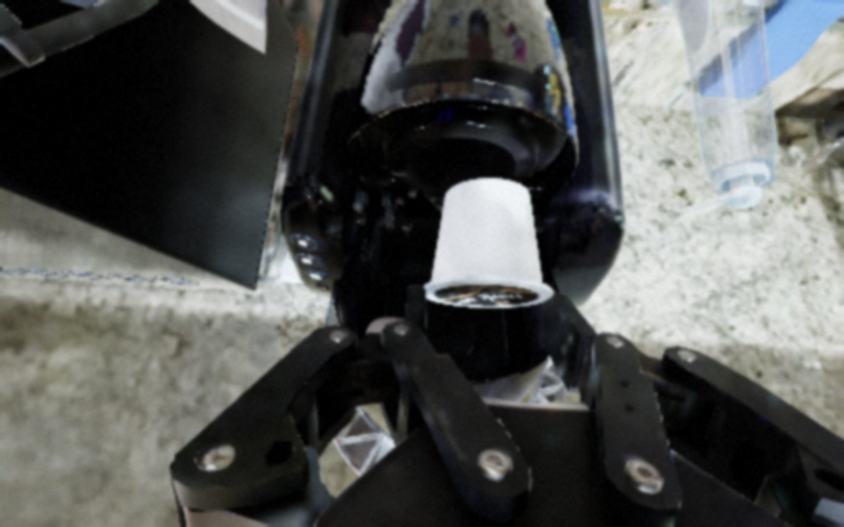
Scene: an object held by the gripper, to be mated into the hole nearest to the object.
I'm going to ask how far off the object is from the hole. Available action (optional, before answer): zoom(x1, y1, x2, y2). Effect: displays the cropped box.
zoom(330, 50, 600, 320)
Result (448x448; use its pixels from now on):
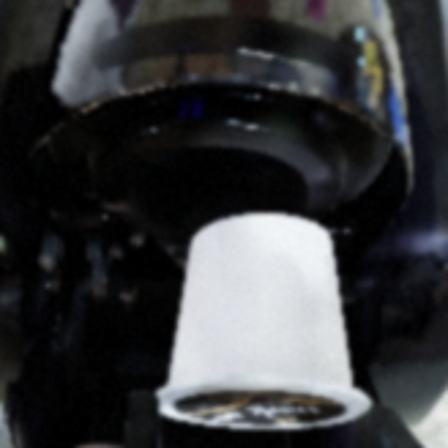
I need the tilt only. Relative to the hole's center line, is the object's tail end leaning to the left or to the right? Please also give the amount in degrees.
right, 1°
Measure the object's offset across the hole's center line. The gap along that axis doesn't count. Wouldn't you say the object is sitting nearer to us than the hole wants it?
No
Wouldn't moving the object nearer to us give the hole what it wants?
Yes
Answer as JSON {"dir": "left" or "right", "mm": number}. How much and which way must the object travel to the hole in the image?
{"dir": "left", "mm": 12.3}
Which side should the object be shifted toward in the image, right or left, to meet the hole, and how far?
Left, 12.3 mm
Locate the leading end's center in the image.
(260, 246)
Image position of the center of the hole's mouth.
(213, 196)
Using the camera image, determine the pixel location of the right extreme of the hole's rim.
(308, 197)
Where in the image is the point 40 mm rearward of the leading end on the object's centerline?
(259, 397)
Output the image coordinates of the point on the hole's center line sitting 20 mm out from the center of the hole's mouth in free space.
(210, 270)
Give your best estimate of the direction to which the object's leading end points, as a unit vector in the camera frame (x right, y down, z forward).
[0.05, -0.96, 0.27]
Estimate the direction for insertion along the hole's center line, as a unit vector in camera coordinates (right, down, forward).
[0.06, -0.97, 0.24]
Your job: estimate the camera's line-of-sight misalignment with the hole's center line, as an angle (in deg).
63°
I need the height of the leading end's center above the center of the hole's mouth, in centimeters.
0.99 cm
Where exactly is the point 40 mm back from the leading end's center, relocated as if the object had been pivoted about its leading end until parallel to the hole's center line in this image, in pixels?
(255, 398)
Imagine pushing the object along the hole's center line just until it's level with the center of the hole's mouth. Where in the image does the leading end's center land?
(261, 211)
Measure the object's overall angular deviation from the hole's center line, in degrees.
2°
